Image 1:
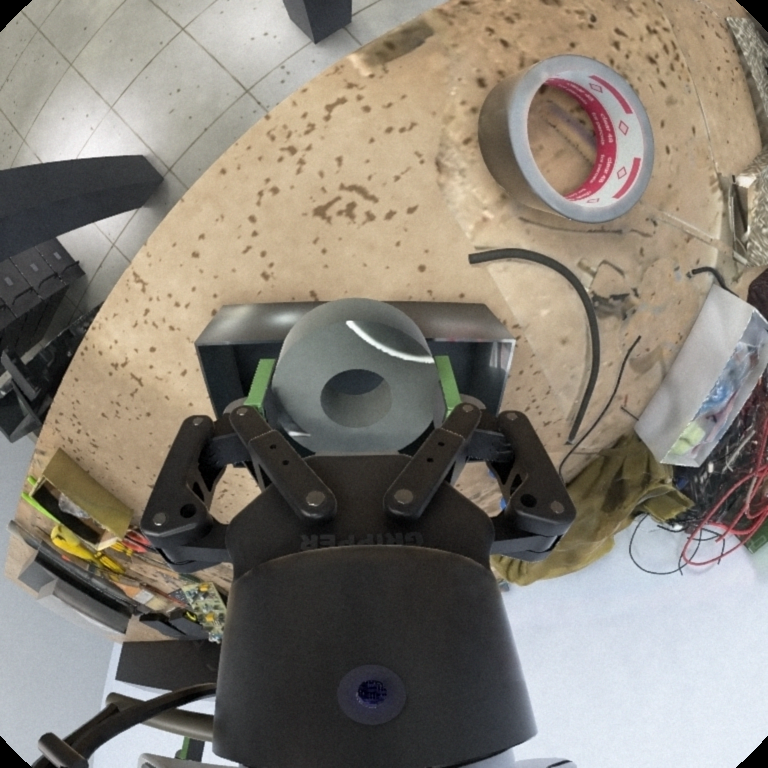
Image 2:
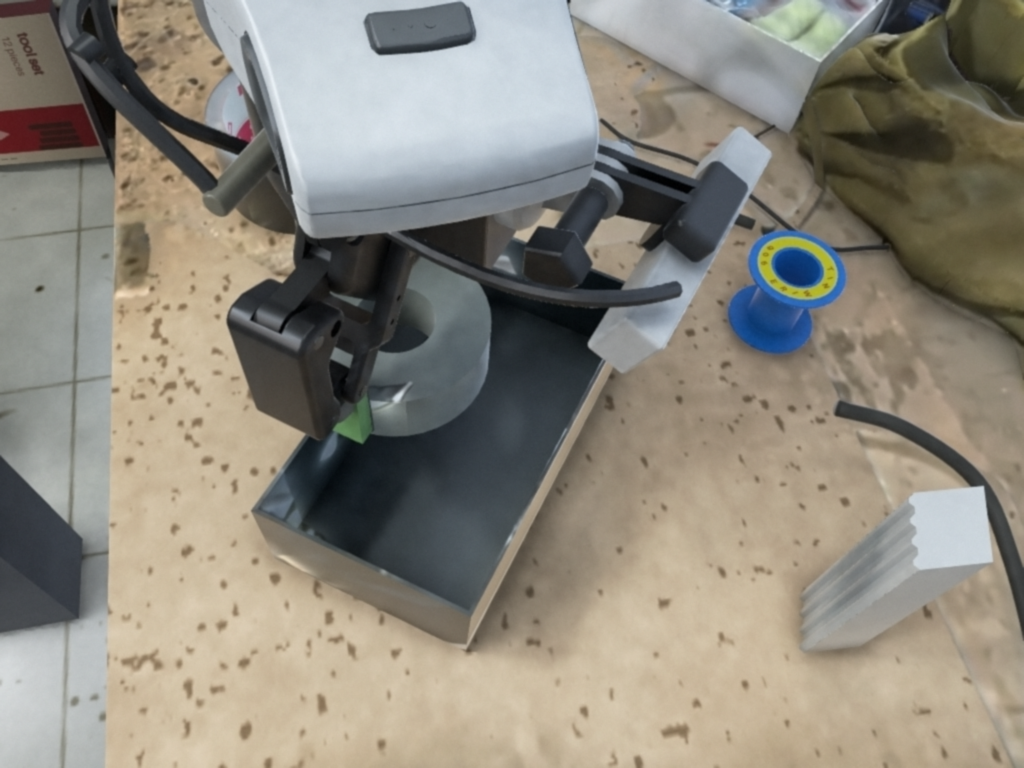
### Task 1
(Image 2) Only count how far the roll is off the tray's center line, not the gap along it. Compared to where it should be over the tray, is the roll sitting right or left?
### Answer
left
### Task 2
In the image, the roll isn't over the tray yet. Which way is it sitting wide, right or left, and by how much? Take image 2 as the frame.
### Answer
Left, 29.5 mm
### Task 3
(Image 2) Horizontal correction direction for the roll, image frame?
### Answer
right
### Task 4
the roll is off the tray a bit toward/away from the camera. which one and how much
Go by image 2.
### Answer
away, 15.1 mm
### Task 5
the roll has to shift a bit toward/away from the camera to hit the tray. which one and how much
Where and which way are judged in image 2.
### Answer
toward, 15.1 mm
